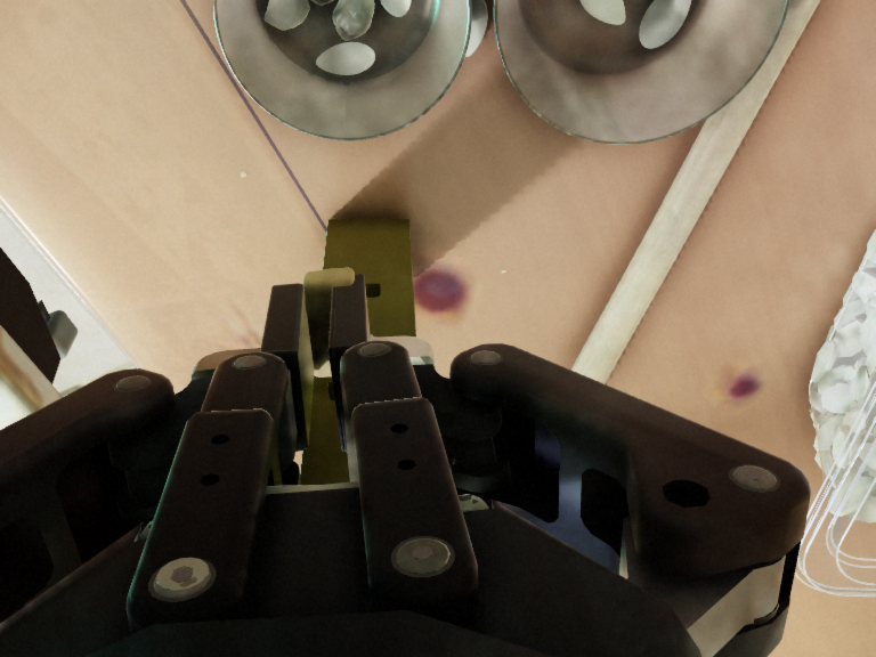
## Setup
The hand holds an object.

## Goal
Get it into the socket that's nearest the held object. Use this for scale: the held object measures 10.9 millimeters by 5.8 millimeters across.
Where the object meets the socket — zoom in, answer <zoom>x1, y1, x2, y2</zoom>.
<zoom>230, 260, 460, 490</zoom>
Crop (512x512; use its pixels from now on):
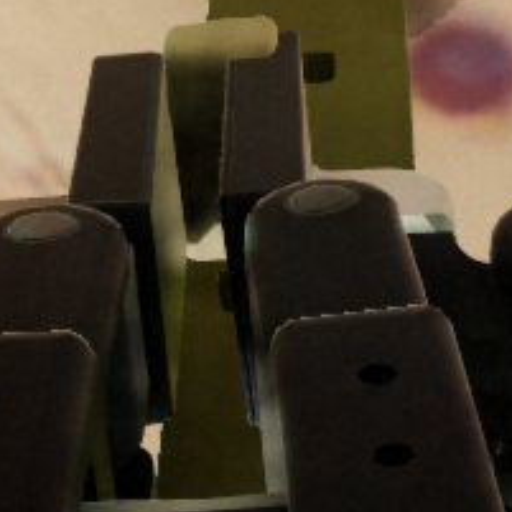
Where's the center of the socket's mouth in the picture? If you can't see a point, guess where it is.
(275, 292)
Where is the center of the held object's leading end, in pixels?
(233, 253)
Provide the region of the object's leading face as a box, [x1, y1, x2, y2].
[185, 236, 284, 270]
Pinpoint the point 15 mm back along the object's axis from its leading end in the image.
(224, 133)
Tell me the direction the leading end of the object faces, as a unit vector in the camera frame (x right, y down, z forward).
[-0.01, 0.81, 0.59]
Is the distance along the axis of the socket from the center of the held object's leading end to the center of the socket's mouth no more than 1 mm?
no
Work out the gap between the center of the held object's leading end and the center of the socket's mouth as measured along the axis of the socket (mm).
5.3
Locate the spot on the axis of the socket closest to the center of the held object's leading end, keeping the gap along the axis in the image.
(274, 252)
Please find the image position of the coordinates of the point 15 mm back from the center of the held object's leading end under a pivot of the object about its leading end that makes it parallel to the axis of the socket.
(226, 131)
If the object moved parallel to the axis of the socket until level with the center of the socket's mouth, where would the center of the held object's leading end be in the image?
(235, 293)
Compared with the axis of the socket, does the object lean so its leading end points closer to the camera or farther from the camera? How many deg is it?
1.0 deg farther
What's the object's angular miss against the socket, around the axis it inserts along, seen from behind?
4.6 degrees clockwise
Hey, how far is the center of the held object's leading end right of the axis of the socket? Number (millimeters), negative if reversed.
-4.1
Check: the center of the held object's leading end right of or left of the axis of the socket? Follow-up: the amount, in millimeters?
4.1 mm left
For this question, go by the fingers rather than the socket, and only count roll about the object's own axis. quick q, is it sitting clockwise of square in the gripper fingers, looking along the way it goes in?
yes
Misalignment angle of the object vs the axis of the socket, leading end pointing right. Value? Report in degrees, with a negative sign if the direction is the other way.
0.8
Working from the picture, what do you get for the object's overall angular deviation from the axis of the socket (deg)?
1.3
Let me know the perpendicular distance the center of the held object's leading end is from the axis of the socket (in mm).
4.1
